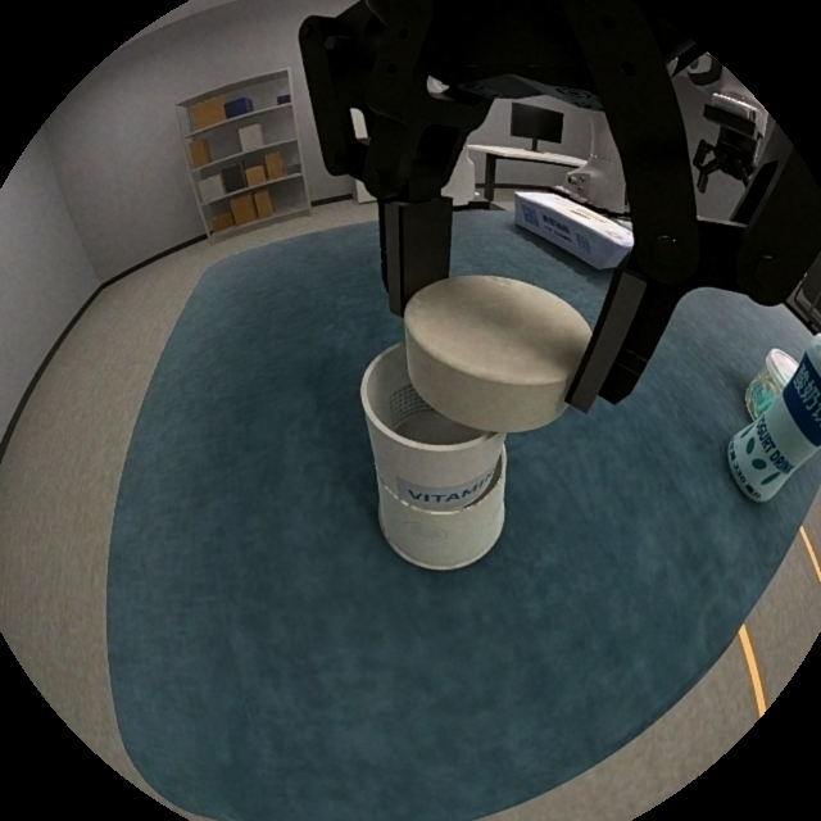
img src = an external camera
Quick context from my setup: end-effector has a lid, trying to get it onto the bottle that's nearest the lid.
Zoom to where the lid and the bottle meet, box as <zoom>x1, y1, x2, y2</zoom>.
<zoom>250, 170, 690, 610</zoom>
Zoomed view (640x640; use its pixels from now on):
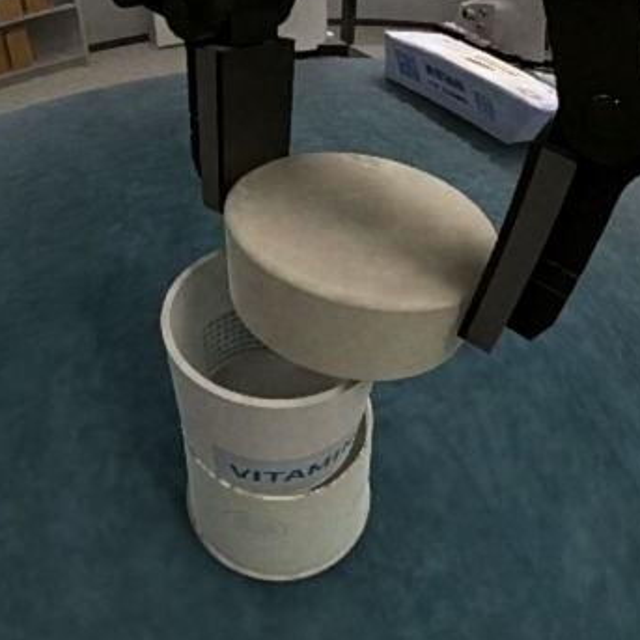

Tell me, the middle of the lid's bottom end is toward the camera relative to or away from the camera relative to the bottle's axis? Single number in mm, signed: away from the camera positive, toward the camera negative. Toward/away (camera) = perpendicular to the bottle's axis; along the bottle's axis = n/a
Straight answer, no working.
7.5

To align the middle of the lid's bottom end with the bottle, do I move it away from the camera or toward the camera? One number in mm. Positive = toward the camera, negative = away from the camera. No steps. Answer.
7.5

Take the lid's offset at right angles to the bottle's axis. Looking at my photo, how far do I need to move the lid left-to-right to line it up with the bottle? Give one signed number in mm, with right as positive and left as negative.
-15.6 mm

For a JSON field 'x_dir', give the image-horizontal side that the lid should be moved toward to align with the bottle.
left

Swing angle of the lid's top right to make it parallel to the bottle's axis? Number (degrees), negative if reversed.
-0.8

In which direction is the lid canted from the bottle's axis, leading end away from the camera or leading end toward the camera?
toward
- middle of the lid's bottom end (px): (352, 284)
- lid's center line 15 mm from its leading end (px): (364, 226)
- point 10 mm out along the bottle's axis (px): (277, 274)
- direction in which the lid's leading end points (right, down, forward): [0.01, 0.67, 0.74]
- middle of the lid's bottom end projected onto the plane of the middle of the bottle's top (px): (350, 294)
